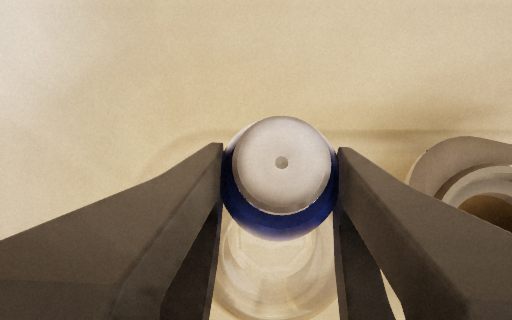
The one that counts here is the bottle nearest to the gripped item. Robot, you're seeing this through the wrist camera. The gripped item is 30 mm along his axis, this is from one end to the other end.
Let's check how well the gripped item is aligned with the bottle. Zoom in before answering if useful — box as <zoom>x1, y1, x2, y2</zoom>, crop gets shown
<zoom>160, 50, 430, 320</zoom>
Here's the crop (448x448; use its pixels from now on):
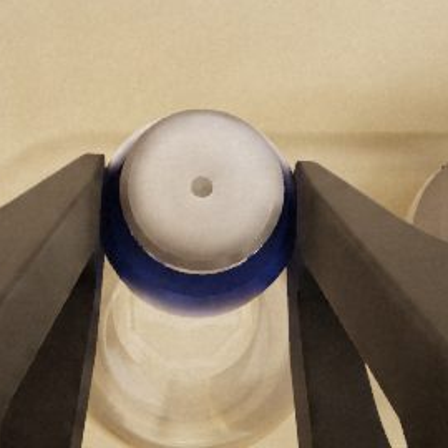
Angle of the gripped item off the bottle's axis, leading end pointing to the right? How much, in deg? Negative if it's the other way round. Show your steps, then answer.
Leading end at (196, 224)
30 mm back along its center line: (201, 187)
If it were straight, that would be at (199, 186)
The difference has a component of 2.5 px to the right
At about 9.04 px/mm, that's 2.5 / 9.04 = 0.3 mm
Its top leans asin(0.3 / 30) = 1° that way, so its leading end points to the left
So: -1
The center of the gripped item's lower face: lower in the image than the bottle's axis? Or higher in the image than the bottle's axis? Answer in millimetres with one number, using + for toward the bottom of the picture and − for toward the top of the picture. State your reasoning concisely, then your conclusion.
Leading end at (196, 224), bottle at (185, 301)
Gap along the axis ≈ 12.0 mm
Pushed straight on, it lands at (195, 235)
Its miss has a component of 66.6 px toward the top of the picture
Scale that way ≈ 6.52 px/mm
Offset = 66.6 / 6.52 = 10.2 mm
So: -10.2
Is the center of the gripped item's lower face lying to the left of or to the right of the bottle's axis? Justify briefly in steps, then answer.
Leading end at (196, 224), bottle at (185, 301)
Gap along the axis ≈ 12.0 mm
Pushed straight on, it lands at (195, 235)
Its miss has a component of 10.2 px to the right
Scale that way ≈ 6.53 px/mm
Offset = 10.2 / 6.53 = 1.6 mm
So: right
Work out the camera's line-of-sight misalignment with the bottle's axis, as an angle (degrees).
3°
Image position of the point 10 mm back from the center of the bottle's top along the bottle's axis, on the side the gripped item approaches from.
(185, 297)
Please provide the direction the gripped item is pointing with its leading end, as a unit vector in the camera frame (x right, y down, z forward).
[0.02, 0.18, 0.98]
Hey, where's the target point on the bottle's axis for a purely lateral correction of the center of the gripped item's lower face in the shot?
(185, 296)
